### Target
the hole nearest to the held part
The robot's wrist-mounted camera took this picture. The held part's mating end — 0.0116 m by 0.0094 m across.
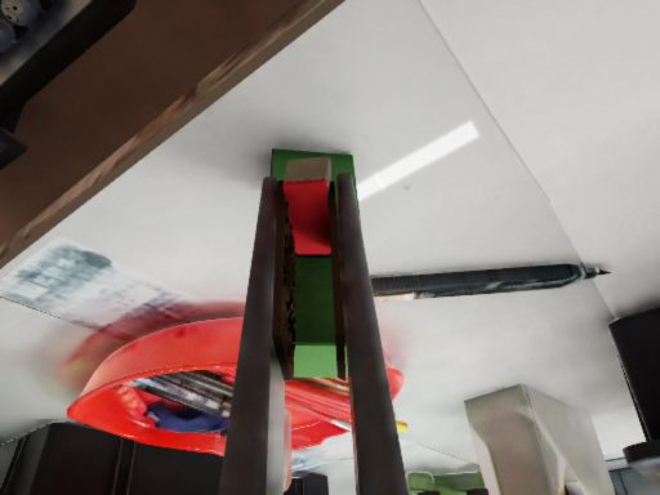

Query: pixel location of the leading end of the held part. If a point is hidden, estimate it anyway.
(314, 243)

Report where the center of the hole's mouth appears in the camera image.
(309, 241)

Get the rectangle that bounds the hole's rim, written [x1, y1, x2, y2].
[286, 225, 332, 258]

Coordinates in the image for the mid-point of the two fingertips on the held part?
(310, 208)

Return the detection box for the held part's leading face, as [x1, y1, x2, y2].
[295, 230, 333, 256]

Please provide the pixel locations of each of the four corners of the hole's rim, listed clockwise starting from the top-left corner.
(286, 225), (330, 227), (332, 258), (286, 256)

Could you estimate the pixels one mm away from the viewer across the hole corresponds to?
2.3

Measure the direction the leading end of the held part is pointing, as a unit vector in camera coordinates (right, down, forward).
[0.05, 0.57, 0.82]

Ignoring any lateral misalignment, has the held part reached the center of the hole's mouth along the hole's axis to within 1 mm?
no

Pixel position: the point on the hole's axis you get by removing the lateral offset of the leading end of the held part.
(313, 221)

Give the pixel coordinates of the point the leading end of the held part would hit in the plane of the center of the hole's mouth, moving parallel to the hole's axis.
(310, 262)

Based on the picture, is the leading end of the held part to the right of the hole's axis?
yes

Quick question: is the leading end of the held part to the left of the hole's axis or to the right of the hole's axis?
right

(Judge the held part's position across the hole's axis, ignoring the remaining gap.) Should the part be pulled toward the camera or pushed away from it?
pushed

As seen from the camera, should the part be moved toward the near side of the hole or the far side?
far

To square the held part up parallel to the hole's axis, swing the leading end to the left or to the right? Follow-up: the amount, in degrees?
left, 11°

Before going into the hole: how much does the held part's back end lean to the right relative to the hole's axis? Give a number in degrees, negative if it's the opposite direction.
-11

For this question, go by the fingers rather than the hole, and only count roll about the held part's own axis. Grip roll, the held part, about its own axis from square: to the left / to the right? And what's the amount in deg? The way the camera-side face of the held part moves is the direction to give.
left, 8°

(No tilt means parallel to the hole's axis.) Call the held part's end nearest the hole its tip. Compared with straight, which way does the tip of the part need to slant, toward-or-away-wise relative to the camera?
Toward the camera

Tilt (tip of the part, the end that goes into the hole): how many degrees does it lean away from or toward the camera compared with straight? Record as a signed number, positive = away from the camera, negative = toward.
4°

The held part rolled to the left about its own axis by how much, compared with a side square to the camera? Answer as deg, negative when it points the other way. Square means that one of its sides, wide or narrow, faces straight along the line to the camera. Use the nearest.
13
